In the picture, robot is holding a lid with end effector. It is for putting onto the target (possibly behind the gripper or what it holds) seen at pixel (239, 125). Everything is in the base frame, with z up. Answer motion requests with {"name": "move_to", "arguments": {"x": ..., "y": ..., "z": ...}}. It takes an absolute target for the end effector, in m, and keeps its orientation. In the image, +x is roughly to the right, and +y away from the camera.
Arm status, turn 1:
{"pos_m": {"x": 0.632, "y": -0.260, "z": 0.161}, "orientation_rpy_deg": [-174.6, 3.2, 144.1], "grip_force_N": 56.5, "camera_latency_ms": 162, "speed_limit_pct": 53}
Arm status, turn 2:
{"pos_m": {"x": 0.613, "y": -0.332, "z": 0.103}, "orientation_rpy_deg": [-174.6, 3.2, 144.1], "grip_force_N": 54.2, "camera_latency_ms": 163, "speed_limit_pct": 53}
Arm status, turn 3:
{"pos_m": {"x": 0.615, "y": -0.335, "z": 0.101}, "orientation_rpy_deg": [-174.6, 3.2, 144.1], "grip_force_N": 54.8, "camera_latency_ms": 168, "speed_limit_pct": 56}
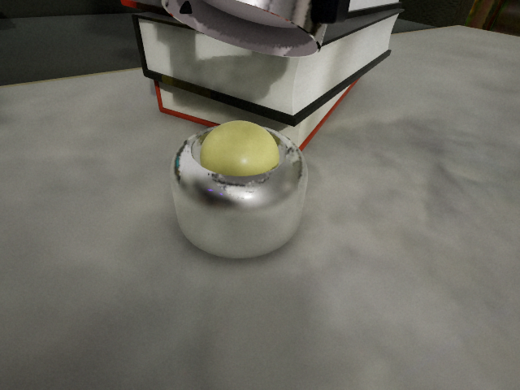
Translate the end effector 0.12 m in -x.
{"name": "move_to", "arguments": {"x": 0.495, "y": -0.335, "z": 0.101}}
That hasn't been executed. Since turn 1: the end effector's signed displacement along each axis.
{"x": -0.017, "y": -0.075, "z": -0.060}
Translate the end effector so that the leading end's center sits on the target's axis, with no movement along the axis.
{"name": "move_to", "arguments": {"x": 0.613, "y": -0.334, "z": 0.101}}
